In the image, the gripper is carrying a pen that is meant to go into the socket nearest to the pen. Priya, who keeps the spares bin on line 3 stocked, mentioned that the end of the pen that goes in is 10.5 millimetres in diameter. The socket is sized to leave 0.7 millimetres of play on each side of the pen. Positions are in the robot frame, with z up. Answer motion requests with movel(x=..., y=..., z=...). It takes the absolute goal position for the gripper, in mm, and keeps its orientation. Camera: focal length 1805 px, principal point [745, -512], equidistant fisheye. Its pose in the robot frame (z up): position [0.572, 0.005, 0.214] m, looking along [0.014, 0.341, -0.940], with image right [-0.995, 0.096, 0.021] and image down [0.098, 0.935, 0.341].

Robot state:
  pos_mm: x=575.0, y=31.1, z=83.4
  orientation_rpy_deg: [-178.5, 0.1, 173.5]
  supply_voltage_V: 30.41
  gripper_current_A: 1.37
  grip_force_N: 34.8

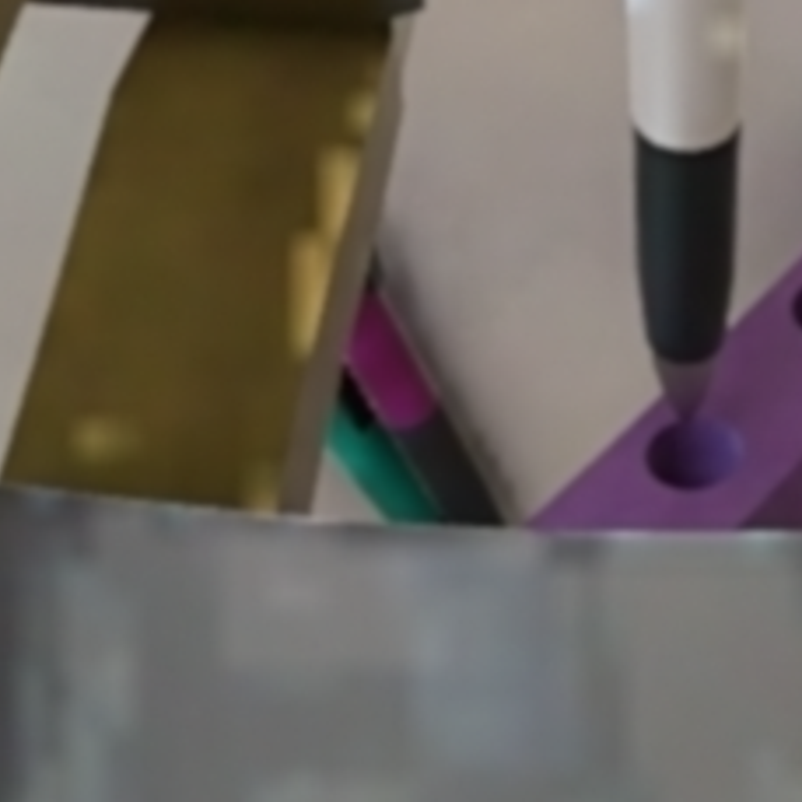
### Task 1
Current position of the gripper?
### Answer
x=575.0, y=31.1, z=83.4
